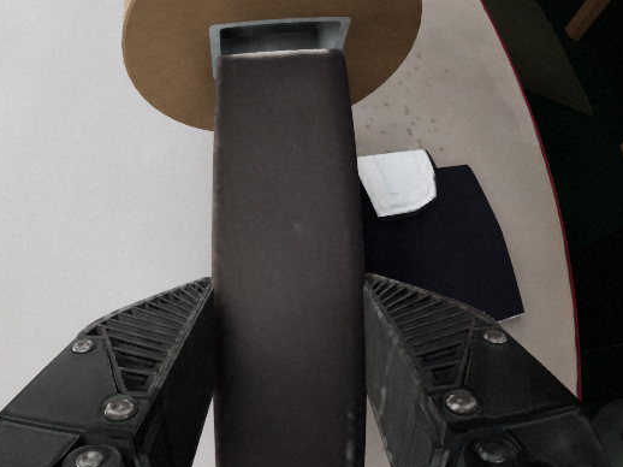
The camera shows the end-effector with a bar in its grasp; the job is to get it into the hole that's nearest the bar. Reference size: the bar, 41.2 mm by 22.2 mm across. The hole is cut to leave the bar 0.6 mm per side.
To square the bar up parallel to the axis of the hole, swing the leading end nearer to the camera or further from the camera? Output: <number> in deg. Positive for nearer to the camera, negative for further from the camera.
-6.0
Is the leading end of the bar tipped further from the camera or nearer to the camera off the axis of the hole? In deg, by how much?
6.0 deg nearer
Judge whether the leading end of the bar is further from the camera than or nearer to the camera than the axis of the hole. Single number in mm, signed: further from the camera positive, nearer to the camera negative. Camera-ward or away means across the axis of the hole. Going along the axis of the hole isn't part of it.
-0.4
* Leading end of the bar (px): [281, 68]
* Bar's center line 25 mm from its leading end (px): [284, 131]
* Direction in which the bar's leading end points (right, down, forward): [-0.01, -0.99, 0.13]
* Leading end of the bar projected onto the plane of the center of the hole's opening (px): [275, 47]
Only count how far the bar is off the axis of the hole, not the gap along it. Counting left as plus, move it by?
-1.5 mm
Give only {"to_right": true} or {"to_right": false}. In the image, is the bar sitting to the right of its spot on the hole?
{"to_right": false}
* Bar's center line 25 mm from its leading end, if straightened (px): [299, 124]
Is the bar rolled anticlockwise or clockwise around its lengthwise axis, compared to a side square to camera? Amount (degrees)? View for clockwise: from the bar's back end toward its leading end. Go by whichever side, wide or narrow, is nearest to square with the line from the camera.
2.1 deg anticlockwise
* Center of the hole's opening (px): [279, 47]
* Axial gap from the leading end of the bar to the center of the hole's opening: 11.0 mm
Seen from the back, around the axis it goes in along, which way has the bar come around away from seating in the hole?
Counterclockwise
